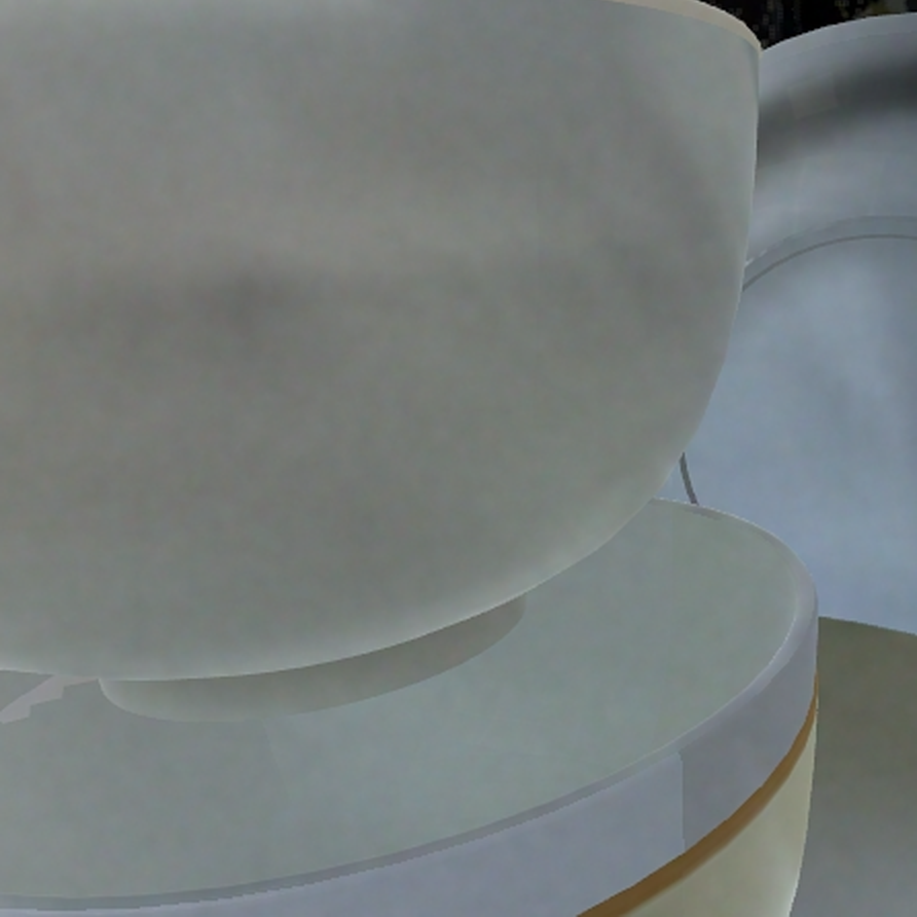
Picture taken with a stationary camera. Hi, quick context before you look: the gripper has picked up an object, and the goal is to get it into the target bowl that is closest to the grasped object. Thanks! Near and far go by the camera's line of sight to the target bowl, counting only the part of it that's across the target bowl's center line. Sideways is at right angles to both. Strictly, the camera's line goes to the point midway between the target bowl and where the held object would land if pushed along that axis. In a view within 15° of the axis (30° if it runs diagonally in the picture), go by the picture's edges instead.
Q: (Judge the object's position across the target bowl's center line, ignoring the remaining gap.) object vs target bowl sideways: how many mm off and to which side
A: 5 mm, left
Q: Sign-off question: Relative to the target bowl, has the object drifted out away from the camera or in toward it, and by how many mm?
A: In toward the camera, 5 mm
